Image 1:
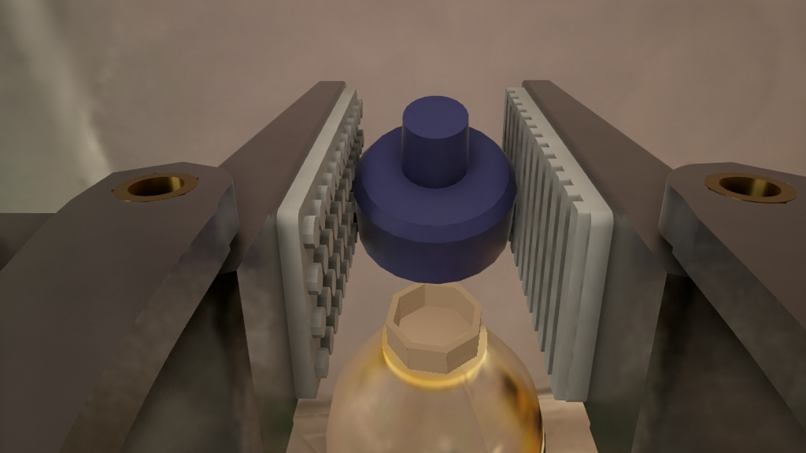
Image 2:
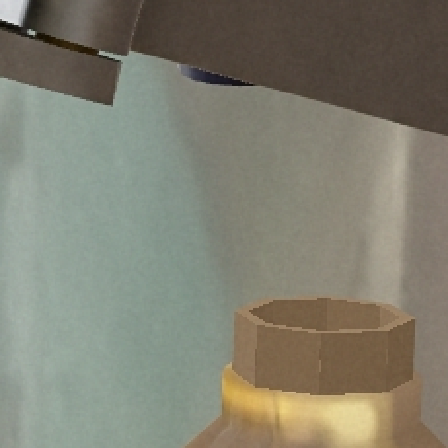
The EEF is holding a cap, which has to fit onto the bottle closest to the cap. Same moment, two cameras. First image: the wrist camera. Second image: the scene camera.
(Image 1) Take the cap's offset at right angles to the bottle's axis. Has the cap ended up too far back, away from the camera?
No
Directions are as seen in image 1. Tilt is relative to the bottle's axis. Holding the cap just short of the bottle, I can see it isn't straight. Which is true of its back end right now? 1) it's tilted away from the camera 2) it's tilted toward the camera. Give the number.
2
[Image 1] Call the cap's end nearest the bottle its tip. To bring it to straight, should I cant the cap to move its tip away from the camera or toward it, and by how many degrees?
Tip toward the camera, 10°
